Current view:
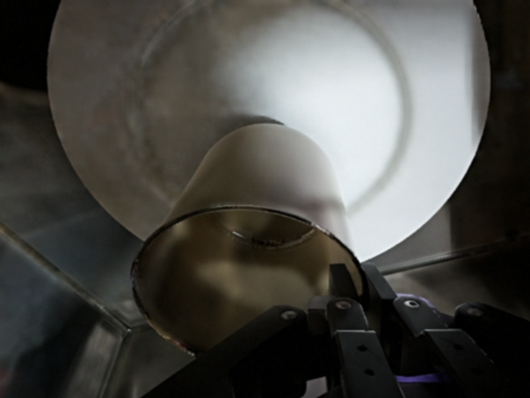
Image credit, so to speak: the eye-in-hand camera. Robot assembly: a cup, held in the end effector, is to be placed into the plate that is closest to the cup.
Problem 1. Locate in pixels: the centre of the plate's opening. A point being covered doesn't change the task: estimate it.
x=266, y=153

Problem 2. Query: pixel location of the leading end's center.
x=269, y=188

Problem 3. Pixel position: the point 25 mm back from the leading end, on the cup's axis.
x=267, y=215

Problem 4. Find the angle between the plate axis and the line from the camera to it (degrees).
32.8

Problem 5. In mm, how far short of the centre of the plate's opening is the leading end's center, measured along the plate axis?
3 mm

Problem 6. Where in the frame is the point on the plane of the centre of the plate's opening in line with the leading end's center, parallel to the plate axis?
x=269, y=184

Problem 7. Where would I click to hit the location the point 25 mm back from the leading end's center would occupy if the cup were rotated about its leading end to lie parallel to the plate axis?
x=268, y=218

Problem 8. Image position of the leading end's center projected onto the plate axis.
x=266, y=157

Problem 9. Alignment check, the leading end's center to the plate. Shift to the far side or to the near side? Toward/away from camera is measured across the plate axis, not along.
Near side

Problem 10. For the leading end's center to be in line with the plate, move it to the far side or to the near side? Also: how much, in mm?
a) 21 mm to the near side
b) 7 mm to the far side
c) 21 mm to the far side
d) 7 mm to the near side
a

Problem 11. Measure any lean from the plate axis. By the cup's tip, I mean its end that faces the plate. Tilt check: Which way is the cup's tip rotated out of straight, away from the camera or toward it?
The tip is rotated 4.5° away from the camera.
